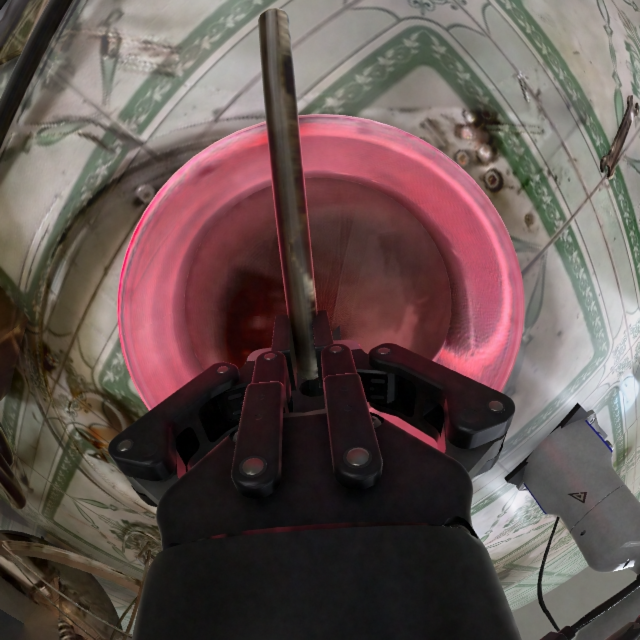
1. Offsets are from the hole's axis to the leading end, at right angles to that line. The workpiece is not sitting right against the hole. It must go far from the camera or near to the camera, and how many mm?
Near to the camera, by 1.5 mm.
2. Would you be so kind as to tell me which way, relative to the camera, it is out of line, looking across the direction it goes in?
Away from the camera
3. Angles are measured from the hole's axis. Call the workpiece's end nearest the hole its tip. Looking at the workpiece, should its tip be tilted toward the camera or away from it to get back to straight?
away
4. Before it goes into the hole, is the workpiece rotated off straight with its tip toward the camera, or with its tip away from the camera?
It's rotated with its tip toward the camera.
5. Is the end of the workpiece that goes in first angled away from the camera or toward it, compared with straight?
toward
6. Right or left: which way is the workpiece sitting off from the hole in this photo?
left
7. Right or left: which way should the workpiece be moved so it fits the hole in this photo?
right
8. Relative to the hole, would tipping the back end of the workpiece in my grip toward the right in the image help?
Yes
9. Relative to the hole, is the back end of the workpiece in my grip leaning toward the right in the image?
No
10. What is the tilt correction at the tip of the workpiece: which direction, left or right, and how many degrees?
Left, 1.7°
